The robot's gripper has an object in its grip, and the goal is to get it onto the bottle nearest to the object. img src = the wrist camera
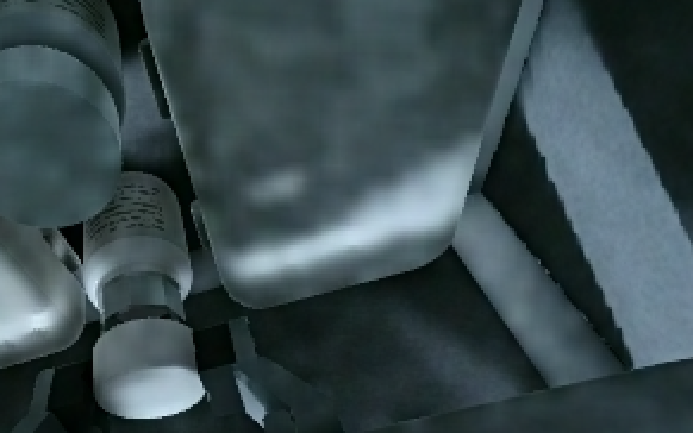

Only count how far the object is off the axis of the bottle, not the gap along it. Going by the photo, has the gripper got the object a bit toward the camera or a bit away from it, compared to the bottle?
A bit away from the camera, 1.8 mm.

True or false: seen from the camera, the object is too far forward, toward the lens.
False

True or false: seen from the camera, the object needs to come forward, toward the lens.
True
